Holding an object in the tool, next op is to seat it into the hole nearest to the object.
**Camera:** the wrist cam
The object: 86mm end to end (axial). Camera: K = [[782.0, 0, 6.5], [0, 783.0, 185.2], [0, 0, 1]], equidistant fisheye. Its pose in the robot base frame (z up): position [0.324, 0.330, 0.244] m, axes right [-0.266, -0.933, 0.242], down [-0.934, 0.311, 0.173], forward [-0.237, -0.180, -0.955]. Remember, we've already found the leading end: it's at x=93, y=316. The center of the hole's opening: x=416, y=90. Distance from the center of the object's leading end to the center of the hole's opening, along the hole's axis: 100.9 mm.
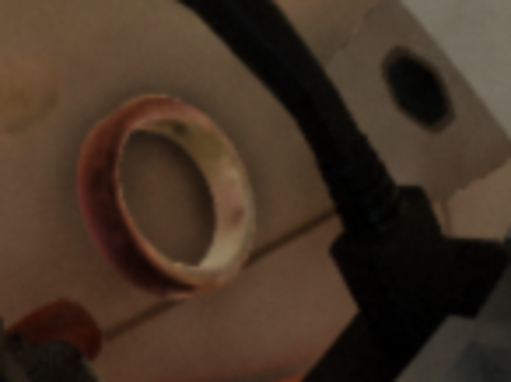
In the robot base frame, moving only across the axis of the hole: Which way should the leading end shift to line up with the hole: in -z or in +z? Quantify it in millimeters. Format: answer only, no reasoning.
+z, 7.0 mm
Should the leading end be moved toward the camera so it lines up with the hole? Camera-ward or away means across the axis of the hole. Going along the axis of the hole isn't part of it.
Yes
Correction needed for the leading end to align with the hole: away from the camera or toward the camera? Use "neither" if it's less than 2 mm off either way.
Toward
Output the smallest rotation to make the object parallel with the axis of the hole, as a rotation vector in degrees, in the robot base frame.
[7, 2, -5]
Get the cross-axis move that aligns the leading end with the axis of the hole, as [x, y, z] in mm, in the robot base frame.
[0.4, 0.1, 7.0]
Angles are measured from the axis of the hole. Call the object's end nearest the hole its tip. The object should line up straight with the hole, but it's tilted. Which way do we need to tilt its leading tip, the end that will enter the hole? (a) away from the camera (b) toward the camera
a
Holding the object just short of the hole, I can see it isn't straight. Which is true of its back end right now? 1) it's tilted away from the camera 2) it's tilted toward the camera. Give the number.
1
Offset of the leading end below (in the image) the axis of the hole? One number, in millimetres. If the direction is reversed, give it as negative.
-3.0
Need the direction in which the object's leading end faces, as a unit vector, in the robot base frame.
[0.35, -0.93, 0.13]
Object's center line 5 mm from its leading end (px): x=76, y=329
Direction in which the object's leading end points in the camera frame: [0.81, -0.59, -0.04]
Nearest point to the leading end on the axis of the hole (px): x=103, y=325
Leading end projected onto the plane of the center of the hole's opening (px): x=399, y=90
